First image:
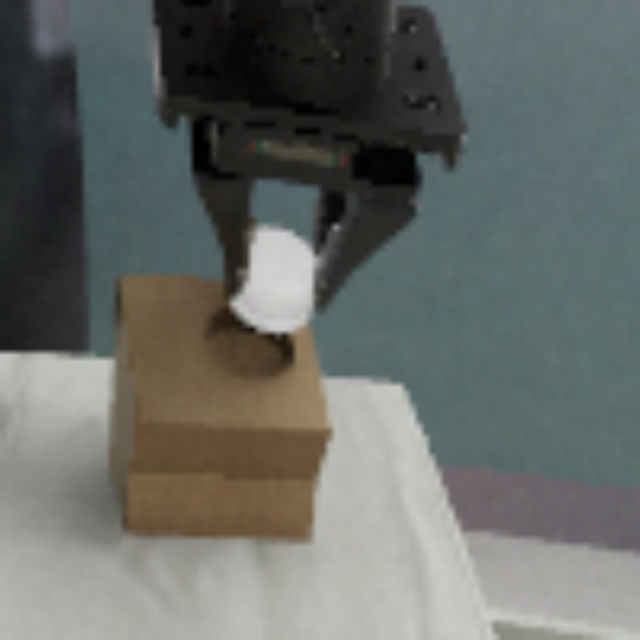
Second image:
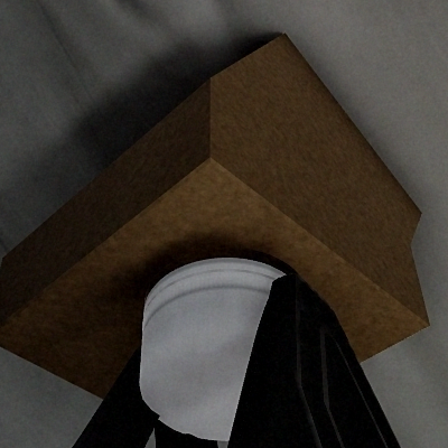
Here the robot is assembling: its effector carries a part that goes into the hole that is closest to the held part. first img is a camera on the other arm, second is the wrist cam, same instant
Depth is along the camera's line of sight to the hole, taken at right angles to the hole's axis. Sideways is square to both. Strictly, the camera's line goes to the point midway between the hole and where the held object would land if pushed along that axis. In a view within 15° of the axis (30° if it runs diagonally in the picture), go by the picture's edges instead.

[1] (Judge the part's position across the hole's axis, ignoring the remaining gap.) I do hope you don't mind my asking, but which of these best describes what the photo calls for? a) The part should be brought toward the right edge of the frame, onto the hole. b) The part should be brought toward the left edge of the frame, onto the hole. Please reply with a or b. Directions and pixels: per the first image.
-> b

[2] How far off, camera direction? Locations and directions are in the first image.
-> 10.7 mm too far from the camera.
